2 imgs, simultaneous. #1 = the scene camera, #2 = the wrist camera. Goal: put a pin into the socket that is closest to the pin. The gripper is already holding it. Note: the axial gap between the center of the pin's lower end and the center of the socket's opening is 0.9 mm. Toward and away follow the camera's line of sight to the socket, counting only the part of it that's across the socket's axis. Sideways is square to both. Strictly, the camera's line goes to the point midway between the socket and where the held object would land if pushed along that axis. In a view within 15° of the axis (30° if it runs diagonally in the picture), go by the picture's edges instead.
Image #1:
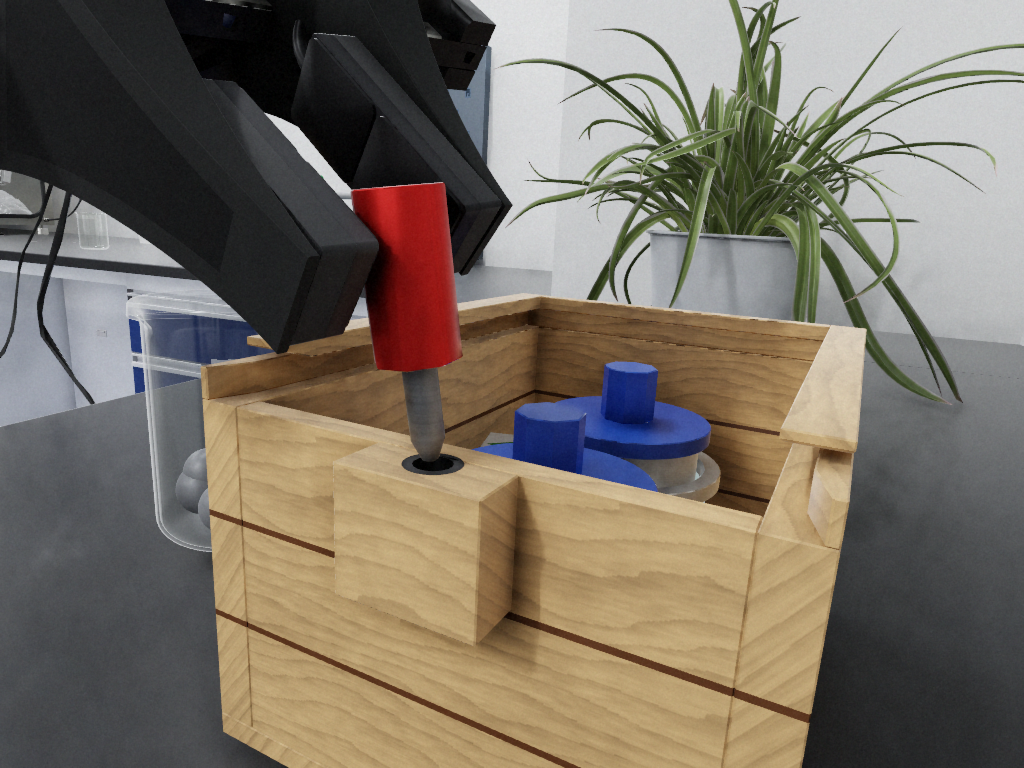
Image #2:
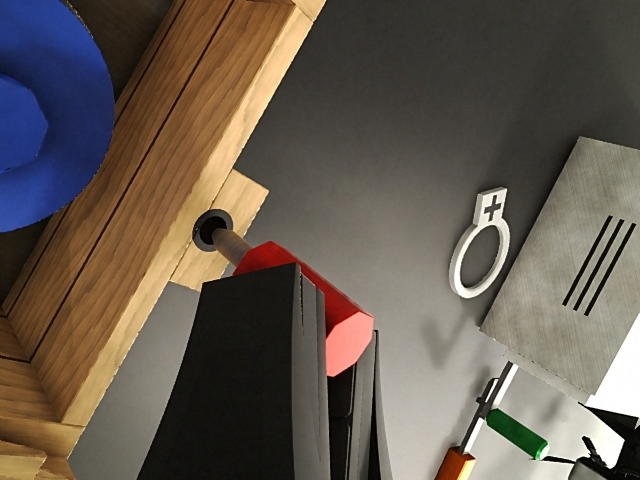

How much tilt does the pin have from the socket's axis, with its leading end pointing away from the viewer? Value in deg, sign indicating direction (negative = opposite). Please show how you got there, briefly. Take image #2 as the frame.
Leading end at (216, 233)
30 mm back along its center line: (293, 299)
If it were straight, that would be at (290, 284)
The difference has a component of 12.2 px away from the viewer
At about 3.44 px/mm, that's 12.2 / 3.44 = 3.5 mm
Its rear end leans asin(3.5 / 30) = 7° that way, so its leading end points toward the viewer
So: -7

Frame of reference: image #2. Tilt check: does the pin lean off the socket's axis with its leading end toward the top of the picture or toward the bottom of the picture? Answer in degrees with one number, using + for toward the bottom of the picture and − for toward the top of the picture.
-4

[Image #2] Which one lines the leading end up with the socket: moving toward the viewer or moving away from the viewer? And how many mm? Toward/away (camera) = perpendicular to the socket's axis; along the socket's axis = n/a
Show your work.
Image #2: leading end at (216, 233), socket at (213, 230)
Image #1: leading end at (430, 459), socket at (433, 463)
Let g be the gap along the axis, d the offset away from image #2's camera, and s the offset downward in image #2
s ≈ 0.1 mm
In image #2 it looks 1.0 mm out along the axis: 0.59 g + 0.81 d = 1.0
In image #1 it looks 0.7 mm out along the axis: 0.94 g - 0.26 d + 0.23 s = 0.7
Solving: g = 0.9 mm, d = 0.6 mm
So: toward, 0.6 mm
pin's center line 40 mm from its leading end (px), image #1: (401, 225)
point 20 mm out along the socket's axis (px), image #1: (435, 351)
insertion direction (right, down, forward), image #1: [-0.05, 0.97, 0.24]
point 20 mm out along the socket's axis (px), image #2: (259, 262)
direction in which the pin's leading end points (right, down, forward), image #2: [-0.64, -0.46, 0.62]
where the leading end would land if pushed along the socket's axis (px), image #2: (214, 232)
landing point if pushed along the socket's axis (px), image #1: (430, 464)

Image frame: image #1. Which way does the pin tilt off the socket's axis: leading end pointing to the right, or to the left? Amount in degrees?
right, 8°

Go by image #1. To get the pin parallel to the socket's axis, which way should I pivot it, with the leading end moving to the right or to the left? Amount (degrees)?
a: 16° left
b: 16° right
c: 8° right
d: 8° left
d
